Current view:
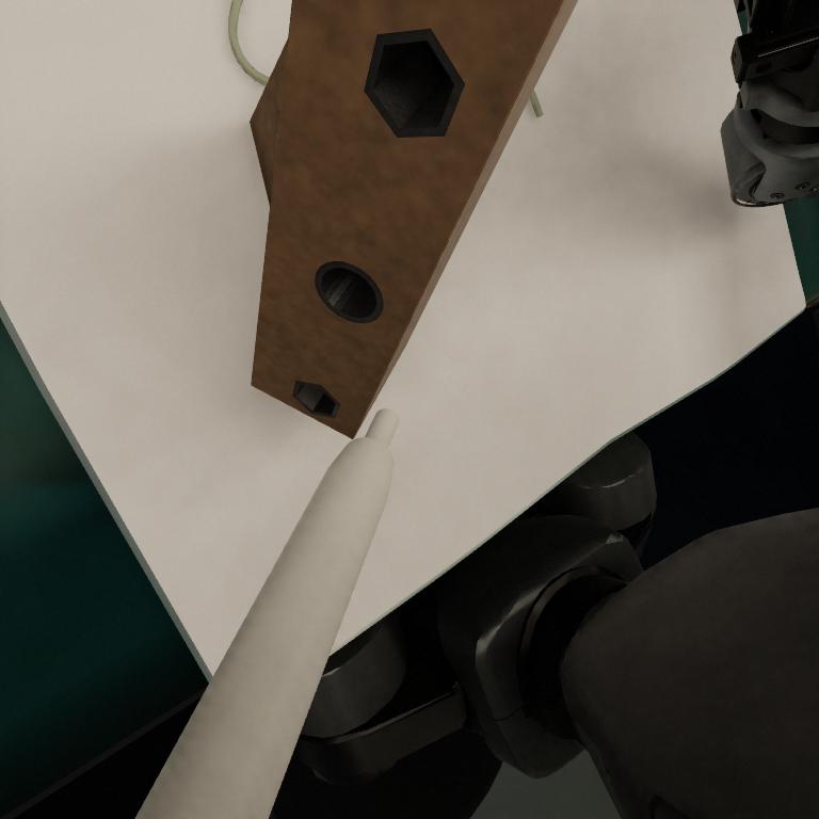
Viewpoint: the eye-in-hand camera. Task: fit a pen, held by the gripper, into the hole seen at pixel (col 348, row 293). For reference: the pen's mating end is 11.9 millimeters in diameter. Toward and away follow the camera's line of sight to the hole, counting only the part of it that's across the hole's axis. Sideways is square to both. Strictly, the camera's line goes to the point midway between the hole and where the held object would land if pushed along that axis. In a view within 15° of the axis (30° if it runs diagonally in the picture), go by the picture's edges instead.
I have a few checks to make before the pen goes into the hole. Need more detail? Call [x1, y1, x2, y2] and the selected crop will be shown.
[330, 220, 730, 620]
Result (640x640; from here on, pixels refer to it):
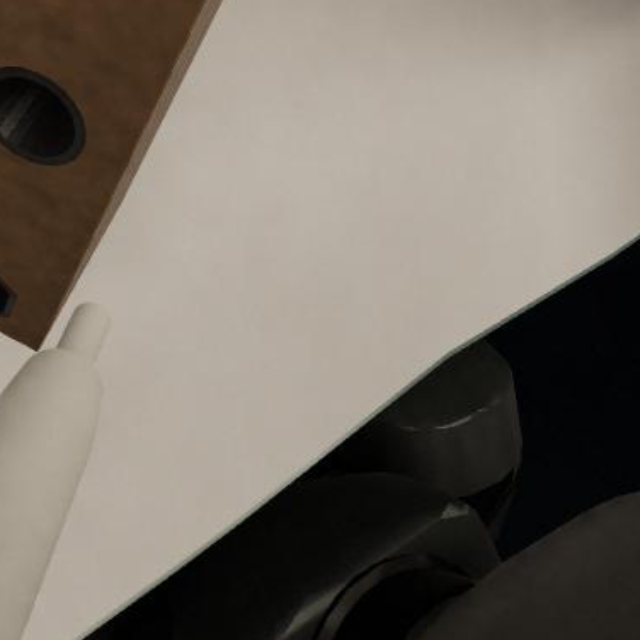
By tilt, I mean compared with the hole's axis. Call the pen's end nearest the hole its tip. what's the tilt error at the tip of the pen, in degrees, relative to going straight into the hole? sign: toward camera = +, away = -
-21°
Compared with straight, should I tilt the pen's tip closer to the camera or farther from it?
Closer to the camera.
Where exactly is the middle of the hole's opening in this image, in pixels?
(30, 118)
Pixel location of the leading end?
(91, 319)
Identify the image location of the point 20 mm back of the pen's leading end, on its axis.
(47, 414)
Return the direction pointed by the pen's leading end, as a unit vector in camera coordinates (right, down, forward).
[0.22, -0.53, 0.82]
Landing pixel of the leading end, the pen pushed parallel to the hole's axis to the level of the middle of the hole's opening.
(157, 194)
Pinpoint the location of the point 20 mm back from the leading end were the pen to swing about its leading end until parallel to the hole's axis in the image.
(25, 444)
